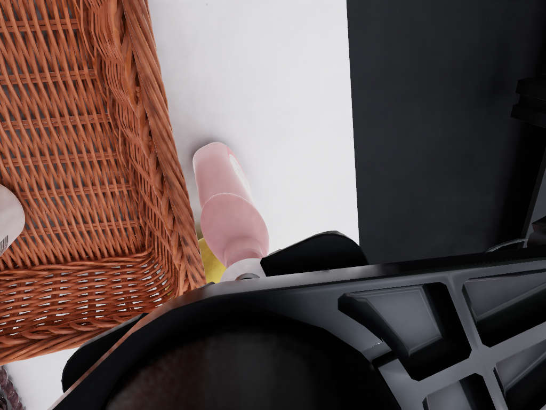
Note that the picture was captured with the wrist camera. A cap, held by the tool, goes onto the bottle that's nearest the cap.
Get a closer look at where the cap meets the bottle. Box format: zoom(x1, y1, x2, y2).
zoom(200, 240, 300, 340)
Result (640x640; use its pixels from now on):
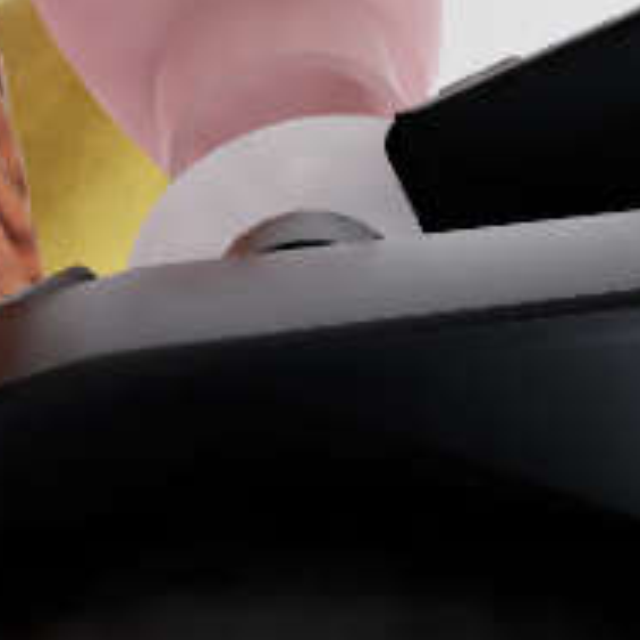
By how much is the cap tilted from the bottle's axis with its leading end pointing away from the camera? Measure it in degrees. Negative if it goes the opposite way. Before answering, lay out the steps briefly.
If it were straight, the cap would be seen about 43° from end-on
It's seen about 39° from end-on
Its back end leans 43 - 39 = 4° nearer to the camera, so its leading end points further from the camera
=> 4
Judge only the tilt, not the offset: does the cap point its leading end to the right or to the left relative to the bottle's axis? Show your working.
Leading end at (323, 273)
10 mm back along its center line: (339, 368)
If it were straight, that would be at (348, 374)
The difference has a component of 7.8 px to the left
At about 14.91 px/mm, that's 7.8 / 14.91 = 0.5 mm
Its back end leans asin(0.5 / 10) = 3° that way, so its leading end points to the right
=> Right
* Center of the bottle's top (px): (290, 151)
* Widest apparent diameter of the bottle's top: 249 px
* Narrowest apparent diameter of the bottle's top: 189 px
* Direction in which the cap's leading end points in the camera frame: [-0.17, -0.43, 0.88]
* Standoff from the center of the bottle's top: 14.6 mm
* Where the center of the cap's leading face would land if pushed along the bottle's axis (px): (290, 145)
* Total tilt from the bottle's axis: 5°
